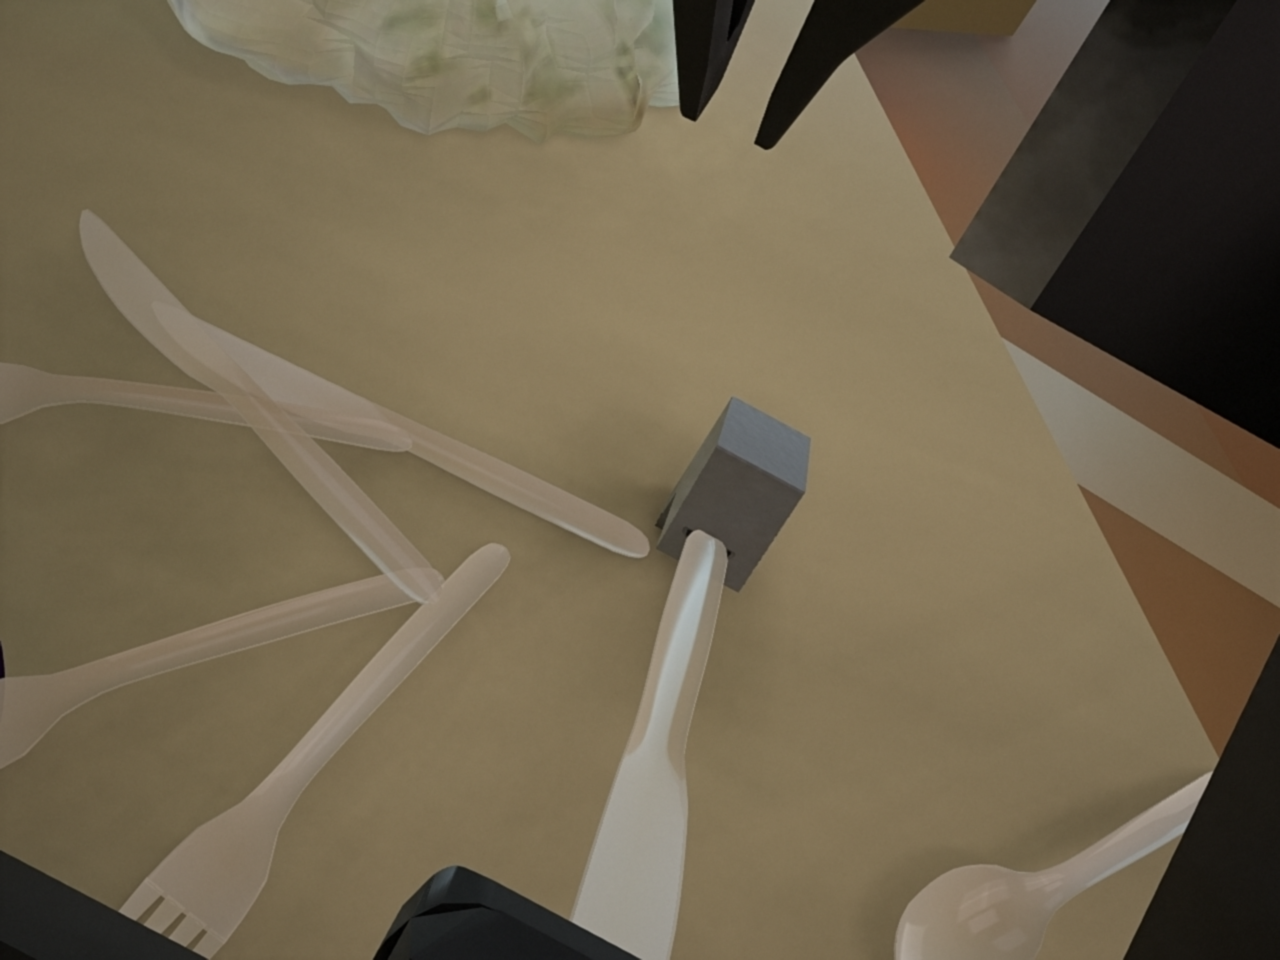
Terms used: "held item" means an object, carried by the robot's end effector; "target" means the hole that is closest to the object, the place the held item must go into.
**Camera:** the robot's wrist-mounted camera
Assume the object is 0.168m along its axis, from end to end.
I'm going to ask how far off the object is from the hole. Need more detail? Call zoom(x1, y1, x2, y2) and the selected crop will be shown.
zoom(610, 510, 760, 660)
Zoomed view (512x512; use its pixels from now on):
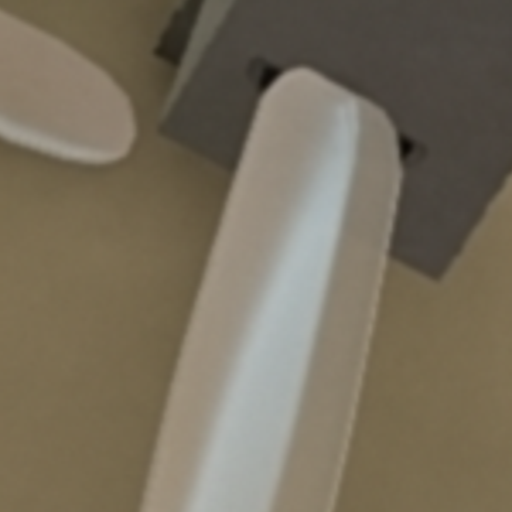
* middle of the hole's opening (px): [329, 123]
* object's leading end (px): [338, 88]
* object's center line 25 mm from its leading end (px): [300, 245]
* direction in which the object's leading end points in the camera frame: [0.17, -0.39, 0.91]
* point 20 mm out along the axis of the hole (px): [292, 256]
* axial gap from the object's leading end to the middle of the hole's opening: 0.6 mm
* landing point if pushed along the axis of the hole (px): [339, 84]

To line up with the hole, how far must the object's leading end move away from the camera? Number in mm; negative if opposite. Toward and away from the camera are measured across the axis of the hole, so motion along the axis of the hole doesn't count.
3.5

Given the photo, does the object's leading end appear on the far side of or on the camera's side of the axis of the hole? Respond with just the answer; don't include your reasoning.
camera's side

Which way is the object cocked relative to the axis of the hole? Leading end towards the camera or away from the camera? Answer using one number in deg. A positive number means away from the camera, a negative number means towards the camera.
2

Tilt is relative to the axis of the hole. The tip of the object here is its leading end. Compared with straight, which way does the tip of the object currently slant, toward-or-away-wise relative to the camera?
Away from the camera

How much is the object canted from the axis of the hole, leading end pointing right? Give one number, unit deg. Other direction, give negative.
-1

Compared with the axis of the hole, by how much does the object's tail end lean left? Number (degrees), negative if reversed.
-1
